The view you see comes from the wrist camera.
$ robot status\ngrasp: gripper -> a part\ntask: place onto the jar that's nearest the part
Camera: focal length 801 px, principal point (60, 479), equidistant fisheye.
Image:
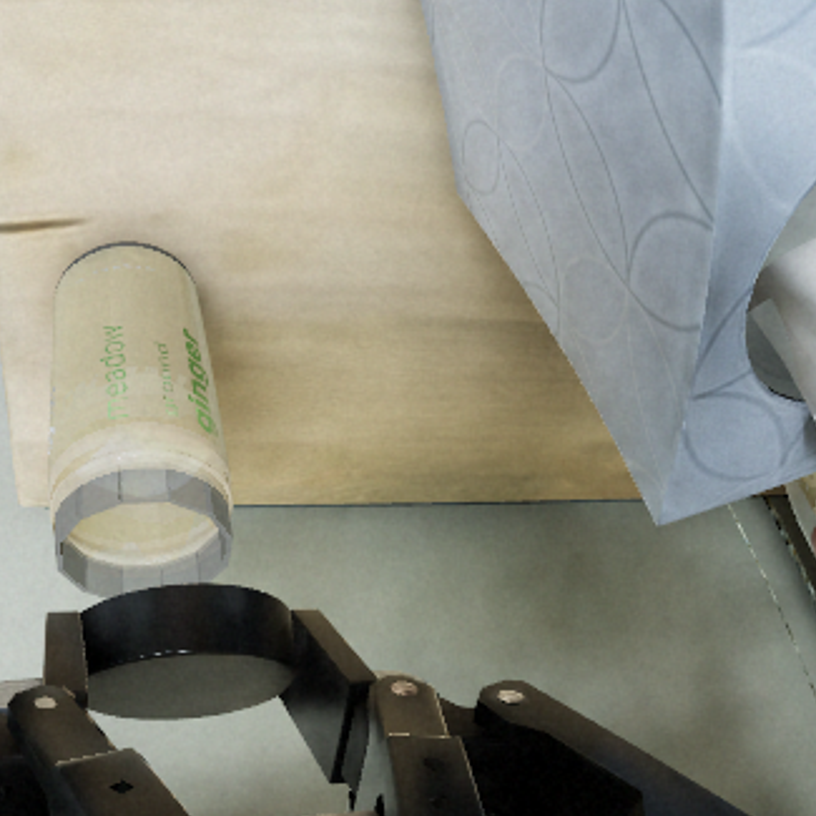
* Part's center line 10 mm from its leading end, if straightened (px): (182, 670)
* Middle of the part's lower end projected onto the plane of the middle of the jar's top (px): (173, 547)
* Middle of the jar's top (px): (143, 555)
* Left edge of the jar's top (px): (54, 561)
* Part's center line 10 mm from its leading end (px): (182, 672)
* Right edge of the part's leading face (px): (290, 620)
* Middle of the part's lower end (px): (179, 629)
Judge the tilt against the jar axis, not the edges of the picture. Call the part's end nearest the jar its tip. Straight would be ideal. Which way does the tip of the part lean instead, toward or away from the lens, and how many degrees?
Toward the lens, 9°
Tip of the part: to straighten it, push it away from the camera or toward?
Away
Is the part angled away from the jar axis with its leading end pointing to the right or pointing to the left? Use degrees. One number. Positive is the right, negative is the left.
0
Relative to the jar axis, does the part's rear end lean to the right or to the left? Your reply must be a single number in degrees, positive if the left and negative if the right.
0
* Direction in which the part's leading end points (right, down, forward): [0.00, -0.85, 0.53]
